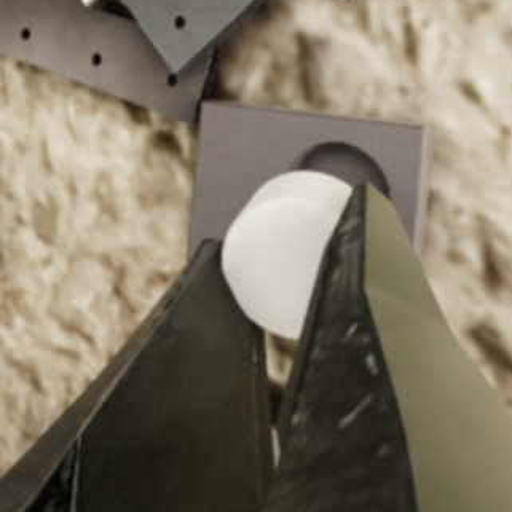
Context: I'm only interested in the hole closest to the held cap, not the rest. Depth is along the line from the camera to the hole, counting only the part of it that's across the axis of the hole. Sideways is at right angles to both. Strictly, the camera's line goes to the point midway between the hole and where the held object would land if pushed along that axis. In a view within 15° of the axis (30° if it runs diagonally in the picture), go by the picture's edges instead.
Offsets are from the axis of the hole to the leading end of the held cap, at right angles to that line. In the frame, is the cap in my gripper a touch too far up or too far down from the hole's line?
down

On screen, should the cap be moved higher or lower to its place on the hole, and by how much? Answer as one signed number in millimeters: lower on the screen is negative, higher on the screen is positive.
+5.0 mm

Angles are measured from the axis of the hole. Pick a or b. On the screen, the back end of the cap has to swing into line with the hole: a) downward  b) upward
b

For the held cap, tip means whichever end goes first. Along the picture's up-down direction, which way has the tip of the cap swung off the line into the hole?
Upward

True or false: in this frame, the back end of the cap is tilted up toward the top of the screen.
False

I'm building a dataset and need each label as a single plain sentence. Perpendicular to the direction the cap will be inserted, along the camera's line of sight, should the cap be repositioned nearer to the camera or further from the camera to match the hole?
It should be repositioned further from the camera.

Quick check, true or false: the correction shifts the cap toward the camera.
False
